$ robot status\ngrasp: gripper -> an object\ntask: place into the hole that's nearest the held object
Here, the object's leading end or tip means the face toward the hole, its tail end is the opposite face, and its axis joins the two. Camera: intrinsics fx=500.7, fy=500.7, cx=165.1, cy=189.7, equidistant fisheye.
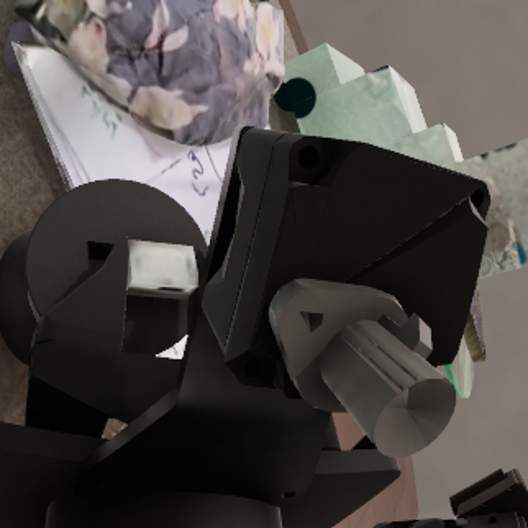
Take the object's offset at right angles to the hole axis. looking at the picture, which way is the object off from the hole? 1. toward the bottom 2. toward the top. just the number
1

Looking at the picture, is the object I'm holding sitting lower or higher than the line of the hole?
lower

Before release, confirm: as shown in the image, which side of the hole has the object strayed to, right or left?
Right

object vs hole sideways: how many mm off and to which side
12 mm, right

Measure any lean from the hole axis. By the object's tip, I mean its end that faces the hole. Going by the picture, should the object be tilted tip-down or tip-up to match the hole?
tip-up
